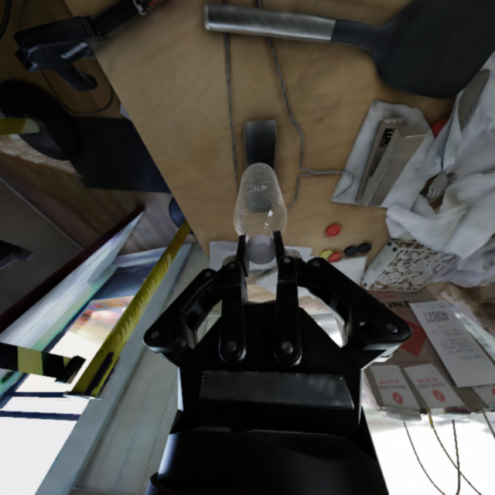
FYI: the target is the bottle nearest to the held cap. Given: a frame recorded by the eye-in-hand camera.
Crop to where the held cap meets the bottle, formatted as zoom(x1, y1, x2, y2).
zoom(200, 190, 300, 290)
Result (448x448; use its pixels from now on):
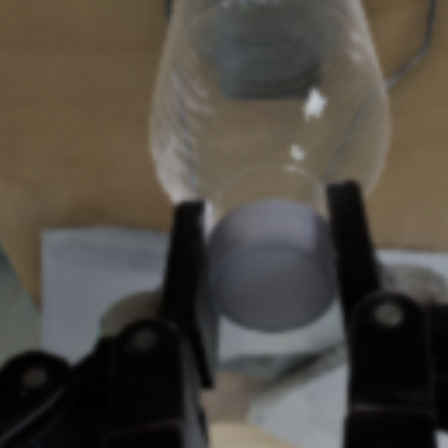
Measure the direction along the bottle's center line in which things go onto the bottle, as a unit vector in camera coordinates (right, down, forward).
[0.05, -0.64, 0.77]
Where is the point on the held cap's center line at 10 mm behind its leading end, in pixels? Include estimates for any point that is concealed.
[272, 283]
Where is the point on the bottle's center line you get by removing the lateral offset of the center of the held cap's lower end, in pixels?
[271, 246]
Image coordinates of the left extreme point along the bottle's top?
[208, 220]
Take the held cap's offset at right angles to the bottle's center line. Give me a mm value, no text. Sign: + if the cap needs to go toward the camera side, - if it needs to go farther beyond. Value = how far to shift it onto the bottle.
1.5
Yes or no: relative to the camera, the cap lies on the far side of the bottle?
Yes
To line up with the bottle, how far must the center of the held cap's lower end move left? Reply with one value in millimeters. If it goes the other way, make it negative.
0.0
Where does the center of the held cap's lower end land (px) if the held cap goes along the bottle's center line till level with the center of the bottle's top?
[271, 223]
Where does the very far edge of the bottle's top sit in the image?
[272, 265]
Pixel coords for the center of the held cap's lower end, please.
[271, 252]
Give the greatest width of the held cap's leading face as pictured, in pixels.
133
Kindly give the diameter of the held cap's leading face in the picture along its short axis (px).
101
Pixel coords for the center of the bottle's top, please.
[270, 218]
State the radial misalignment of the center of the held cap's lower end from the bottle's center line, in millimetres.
1.5
